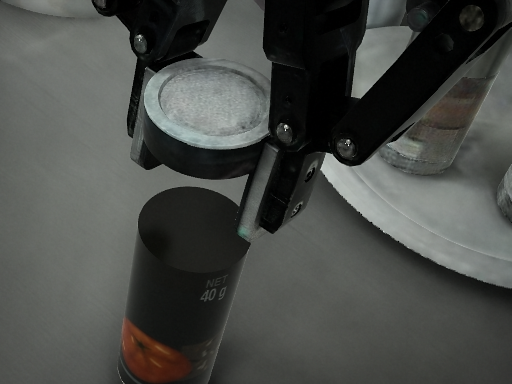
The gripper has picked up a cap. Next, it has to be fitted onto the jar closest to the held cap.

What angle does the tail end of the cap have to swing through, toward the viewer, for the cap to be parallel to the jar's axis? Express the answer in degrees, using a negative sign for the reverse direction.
-0.9
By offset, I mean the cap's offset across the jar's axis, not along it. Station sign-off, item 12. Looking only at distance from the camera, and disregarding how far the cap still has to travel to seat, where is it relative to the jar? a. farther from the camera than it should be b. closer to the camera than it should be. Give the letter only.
b
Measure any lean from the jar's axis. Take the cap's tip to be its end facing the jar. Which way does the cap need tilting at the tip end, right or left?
Left
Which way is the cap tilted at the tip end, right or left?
Right
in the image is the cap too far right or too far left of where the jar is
too far left
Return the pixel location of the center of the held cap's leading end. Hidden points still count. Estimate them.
(210, 132)
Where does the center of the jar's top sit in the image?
(195, 227)
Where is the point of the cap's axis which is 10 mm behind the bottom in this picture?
(213, 106)
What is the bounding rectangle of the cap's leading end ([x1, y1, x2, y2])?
[142, 90, 277, 179]
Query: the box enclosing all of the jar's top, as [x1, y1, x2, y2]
[138, 186, 251, 272]
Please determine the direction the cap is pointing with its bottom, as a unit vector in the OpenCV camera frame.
[-0.12, 0.70, 0.71]
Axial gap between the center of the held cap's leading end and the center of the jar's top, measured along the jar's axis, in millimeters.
50 mm
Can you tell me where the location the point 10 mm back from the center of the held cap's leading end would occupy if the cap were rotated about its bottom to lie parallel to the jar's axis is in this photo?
(216, 106)
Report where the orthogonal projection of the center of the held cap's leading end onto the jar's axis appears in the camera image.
(220, 120)
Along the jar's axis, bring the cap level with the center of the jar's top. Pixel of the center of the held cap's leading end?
(186, 239)
